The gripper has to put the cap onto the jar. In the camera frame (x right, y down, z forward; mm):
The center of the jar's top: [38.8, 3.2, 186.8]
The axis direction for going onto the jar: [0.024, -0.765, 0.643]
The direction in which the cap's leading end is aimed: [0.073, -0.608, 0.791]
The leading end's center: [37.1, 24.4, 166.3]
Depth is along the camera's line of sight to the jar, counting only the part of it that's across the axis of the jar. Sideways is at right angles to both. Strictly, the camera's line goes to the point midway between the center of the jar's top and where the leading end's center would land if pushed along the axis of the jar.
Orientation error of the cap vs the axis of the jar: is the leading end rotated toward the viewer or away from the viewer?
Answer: Away
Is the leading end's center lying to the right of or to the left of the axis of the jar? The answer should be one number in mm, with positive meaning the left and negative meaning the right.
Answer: 0
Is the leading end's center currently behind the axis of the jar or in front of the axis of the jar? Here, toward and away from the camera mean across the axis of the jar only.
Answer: In front
